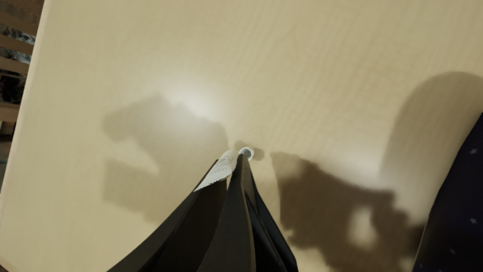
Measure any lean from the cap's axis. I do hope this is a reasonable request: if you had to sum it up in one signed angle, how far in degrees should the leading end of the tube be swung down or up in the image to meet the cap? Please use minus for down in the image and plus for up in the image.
-6°

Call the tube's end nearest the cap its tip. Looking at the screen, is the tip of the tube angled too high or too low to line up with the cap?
Too high

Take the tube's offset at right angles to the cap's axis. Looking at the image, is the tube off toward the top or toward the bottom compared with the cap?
It's off toward the top of the image.

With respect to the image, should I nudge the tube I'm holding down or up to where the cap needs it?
down

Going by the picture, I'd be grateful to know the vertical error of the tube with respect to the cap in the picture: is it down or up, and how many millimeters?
Up, 4.8 mm

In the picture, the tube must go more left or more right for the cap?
More right

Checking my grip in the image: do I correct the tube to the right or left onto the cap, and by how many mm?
Right, 2.7 mm

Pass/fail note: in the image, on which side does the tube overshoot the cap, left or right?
Left
